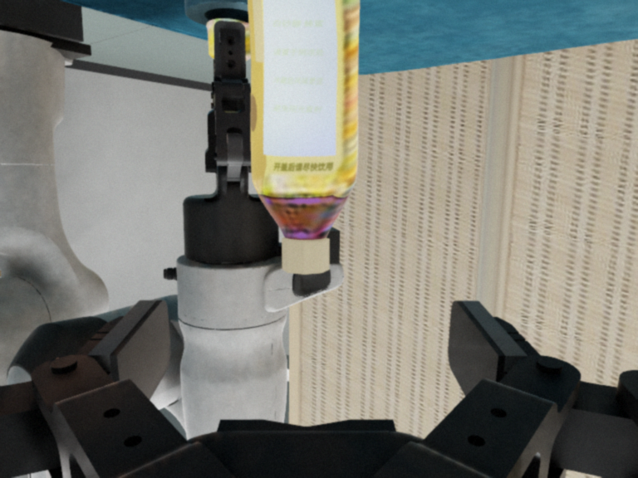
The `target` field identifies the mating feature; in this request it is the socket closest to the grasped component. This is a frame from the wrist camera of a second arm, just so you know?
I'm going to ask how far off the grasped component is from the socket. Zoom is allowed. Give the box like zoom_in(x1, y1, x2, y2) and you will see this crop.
zoom_in(160, 0, 260, 100)
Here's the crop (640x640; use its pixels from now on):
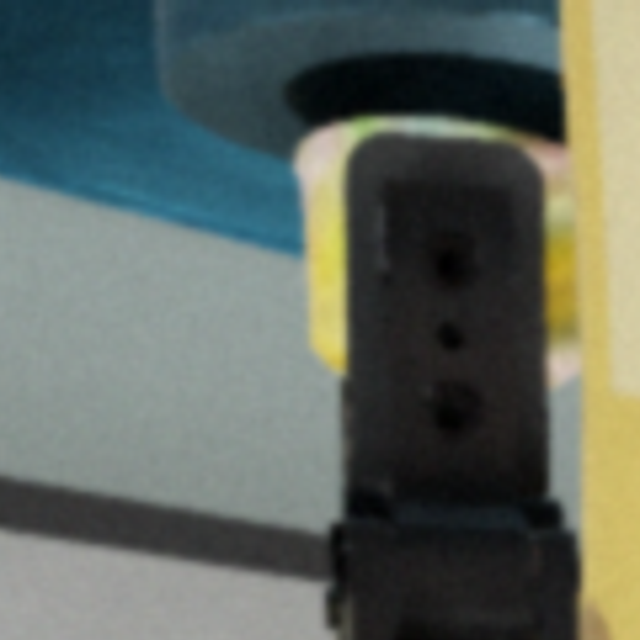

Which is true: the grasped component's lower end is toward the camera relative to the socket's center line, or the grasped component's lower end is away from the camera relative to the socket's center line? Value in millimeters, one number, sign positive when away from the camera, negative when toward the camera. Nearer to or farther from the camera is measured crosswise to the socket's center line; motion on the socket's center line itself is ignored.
7.7

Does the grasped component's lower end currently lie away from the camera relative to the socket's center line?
Yes

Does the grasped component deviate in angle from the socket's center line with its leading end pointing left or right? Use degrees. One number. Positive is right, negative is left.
-1
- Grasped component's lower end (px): (444, 160)
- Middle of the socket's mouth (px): (455, 108)
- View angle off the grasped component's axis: 75°
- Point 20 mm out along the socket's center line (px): (459, 288)
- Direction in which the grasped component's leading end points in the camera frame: [-0.01, -0.99, -0.14]
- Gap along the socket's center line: 3.8 mm
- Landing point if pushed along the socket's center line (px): (443, 127)
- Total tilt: 1°
